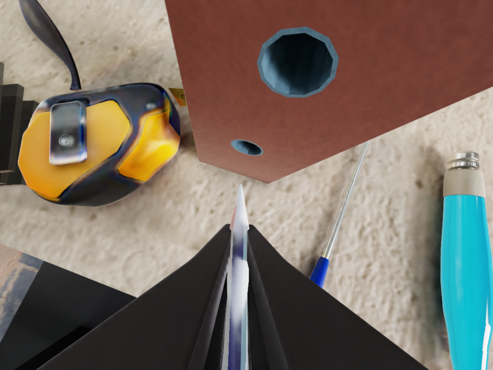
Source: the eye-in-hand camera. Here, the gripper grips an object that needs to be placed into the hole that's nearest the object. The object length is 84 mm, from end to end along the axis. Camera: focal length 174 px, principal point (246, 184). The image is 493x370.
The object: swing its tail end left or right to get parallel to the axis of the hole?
left

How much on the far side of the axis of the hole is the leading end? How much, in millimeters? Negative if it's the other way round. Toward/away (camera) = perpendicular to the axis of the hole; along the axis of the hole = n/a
1.5

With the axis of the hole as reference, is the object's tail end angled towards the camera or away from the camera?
towards

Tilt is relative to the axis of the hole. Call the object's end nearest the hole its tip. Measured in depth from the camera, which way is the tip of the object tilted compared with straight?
Away from the camera

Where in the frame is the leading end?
(240, 184)

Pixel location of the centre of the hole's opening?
(246, 148)

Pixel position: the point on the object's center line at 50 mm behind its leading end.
(236, 331)

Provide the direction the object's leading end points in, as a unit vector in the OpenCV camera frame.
[0.02, -0.95, 0.31]

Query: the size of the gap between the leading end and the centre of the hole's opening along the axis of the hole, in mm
15.4 mm

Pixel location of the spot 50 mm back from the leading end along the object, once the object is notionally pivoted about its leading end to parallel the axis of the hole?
(202, 316)

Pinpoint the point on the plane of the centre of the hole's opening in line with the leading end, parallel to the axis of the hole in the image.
(250, 150)

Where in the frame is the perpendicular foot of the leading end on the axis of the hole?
(236, 182)
